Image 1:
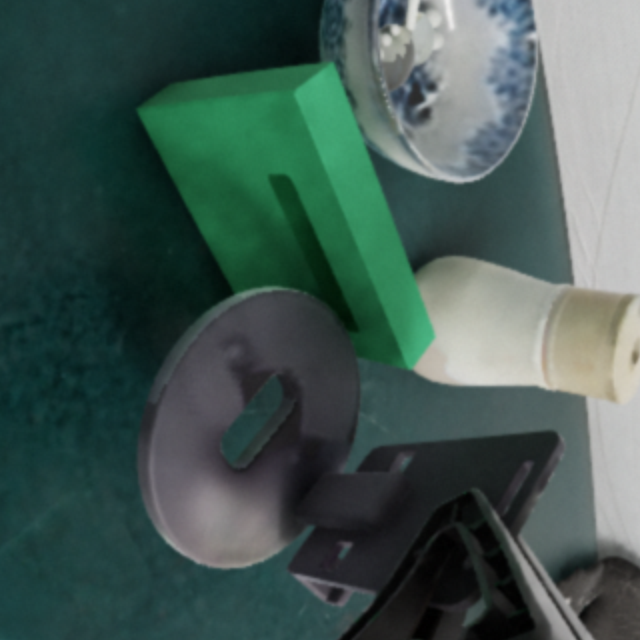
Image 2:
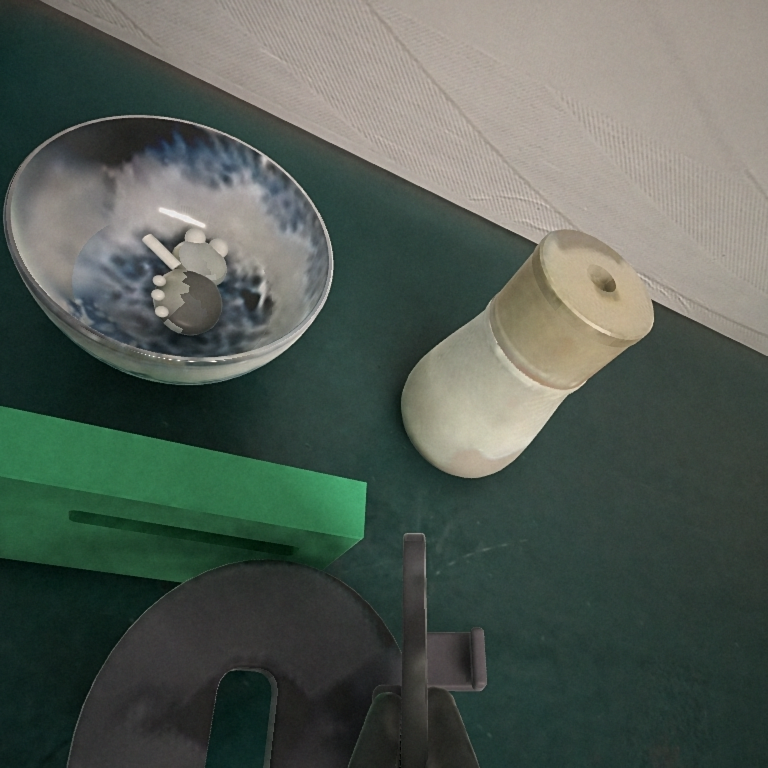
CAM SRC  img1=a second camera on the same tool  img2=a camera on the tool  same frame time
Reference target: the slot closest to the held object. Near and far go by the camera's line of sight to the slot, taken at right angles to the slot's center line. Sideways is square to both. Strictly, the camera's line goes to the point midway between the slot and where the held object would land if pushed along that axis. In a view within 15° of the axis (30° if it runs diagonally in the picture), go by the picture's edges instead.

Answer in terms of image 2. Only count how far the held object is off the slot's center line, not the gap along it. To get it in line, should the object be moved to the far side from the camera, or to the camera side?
To the camera side, 2.7 mm.
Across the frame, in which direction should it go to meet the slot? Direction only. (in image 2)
left
